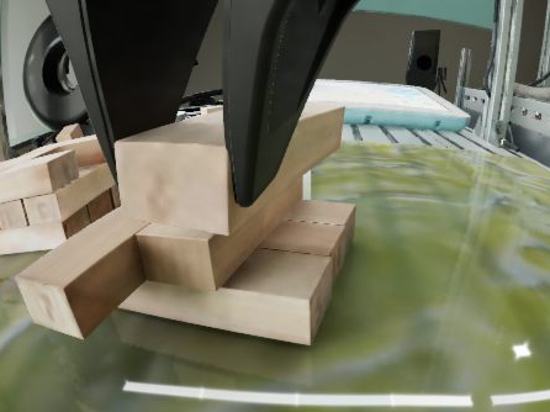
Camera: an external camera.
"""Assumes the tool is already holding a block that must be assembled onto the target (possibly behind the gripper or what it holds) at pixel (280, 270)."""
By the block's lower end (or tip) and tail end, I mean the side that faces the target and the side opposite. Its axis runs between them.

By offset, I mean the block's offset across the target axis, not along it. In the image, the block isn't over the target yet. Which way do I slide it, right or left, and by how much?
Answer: Right, 4.1 mm
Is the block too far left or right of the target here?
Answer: left
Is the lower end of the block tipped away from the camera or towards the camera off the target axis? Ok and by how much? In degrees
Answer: away, 2 deg
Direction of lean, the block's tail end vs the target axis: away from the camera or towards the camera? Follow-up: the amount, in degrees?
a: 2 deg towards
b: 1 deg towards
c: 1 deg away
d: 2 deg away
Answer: a
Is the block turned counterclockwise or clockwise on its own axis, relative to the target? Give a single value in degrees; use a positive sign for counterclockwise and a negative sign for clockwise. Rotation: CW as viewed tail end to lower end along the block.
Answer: -1
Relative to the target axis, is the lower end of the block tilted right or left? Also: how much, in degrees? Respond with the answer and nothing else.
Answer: left, 4 deg
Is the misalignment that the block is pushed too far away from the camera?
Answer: Yes
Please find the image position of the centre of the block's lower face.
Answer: (259, 169)
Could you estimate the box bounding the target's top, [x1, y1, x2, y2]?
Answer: [219, 247, 334, 302]
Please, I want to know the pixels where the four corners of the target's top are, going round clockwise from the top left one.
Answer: (257, 247), (334, 256), (310, 302), (219, 287)
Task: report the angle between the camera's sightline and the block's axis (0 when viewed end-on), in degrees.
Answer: 74 deg
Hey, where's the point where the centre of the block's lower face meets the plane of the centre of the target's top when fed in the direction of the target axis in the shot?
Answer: (265, 265)
